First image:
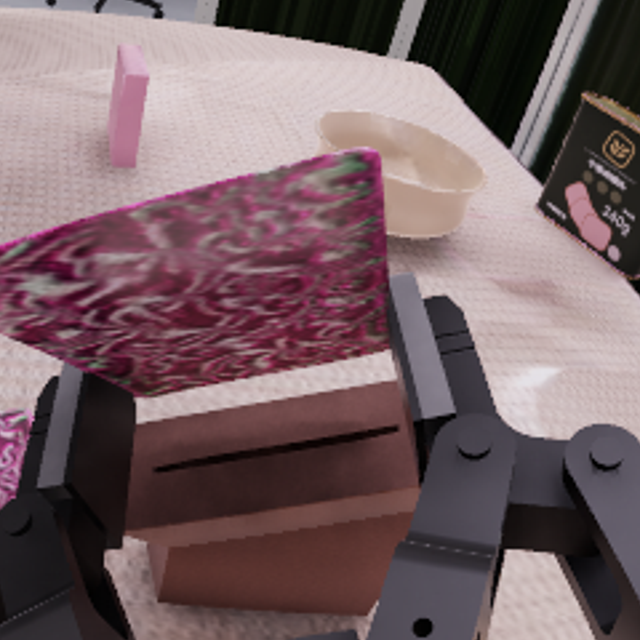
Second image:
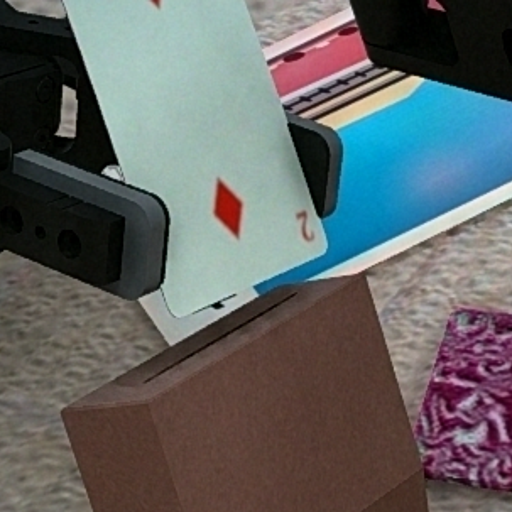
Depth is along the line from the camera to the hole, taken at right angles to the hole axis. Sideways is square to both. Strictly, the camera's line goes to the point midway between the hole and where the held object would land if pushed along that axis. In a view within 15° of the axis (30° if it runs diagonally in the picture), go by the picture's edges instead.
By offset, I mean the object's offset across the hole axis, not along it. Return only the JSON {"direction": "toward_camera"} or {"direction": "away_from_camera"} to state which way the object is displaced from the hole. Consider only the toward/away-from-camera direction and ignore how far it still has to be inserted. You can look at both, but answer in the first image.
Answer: {"direction": "away_from_camera"}

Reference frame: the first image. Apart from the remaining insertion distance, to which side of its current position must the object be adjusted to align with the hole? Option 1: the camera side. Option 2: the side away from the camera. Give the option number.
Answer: 1

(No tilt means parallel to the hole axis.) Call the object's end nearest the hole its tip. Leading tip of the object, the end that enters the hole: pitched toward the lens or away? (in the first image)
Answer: Away

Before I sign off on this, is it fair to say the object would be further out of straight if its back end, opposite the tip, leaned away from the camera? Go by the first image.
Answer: No

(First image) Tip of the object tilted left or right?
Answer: Right
